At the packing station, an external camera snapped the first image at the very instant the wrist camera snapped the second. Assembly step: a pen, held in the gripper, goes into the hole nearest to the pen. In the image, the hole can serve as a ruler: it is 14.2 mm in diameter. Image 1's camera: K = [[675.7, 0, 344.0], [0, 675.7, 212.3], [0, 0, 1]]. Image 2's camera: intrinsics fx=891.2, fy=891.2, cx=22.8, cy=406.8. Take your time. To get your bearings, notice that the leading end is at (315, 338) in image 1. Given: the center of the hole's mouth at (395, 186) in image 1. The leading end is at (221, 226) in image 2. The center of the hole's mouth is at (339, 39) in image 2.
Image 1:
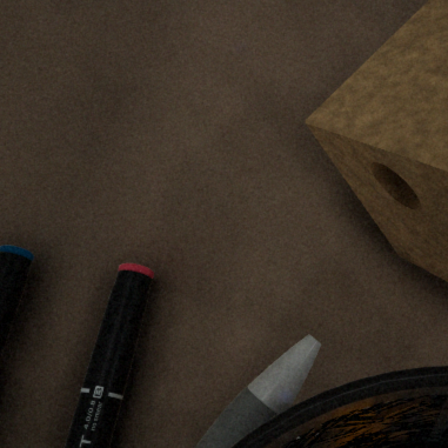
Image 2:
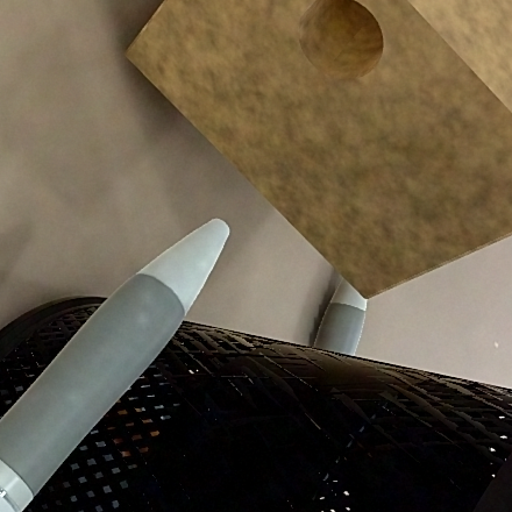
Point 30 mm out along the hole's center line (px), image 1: (298, 288)
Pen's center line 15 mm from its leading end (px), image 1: (267, 398)
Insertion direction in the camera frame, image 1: [0.67, -0.70, 0.23]
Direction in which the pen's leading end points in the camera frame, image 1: [0.62, -0.76, 0.16]
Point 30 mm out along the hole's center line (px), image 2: (238, 156)
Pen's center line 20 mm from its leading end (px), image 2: (139, 317)
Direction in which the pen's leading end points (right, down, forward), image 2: [0.65, -0.72, 0.25]
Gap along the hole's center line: 35 mm
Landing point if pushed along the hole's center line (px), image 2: (334, 90)
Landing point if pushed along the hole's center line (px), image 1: (427, 217)

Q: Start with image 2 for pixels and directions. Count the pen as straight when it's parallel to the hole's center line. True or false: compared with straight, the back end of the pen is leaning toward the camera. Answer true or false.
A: false

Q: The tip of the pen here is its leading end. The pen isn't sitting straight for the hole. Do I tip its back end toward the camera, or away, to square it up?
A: Toward

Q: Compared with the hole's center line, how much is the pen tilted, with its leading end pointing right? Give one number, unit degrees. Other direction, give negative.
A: 1.4

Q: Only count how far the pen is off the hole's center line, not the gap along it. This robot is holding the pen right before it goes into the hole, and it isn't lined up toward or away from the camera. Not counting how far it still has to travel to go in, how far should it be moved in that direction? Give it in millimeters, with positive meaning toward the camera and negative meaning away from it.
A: +8 mm

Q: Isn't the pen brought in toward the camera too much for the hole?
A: No

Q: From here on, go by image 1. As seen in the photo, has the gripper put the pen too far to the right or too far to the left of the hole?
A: It has put it too far to the right.
